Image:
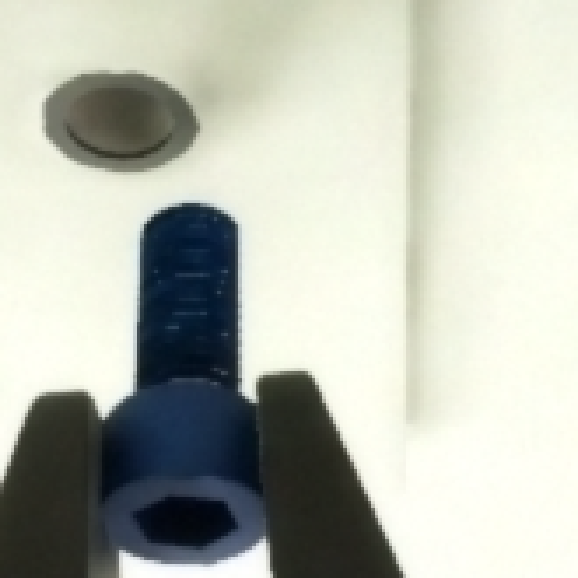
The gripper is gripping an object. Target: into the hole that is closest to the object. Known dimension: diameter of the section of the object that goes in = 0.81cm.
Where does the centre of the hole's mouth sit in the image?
(119, 124)

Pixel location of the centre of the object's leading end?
(190, 232)

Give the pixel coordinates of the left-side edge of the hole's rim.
(64, 121)

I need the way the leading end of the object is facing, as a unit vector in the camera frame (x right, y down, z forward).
[-0.03, -0.76, 0.65]

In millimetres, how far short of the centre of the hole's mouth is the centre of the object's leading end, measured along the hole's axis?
9 mm

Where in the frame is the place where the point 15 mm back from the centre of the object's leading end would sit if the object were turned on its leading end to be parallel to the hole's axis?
(187, 385)

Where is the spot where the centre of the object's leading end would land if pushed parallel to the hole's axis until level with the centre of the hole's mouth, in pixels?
(191, 153)

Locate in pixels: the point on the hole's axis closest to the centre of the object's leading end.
(115, 204)

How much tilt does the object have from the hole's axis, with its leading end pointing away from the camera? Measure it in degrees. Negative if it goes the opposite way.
5

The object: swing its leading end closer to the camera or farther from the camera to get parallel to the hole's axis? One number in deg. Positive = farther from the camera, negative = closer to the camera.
-5

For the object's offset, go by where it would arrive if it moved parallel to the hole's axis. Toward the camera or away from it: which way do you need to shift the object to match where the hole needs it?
Toward

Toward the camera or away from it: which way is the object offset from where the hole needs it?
Away

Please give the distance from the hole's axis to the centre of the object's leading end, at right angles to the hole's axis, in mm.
7
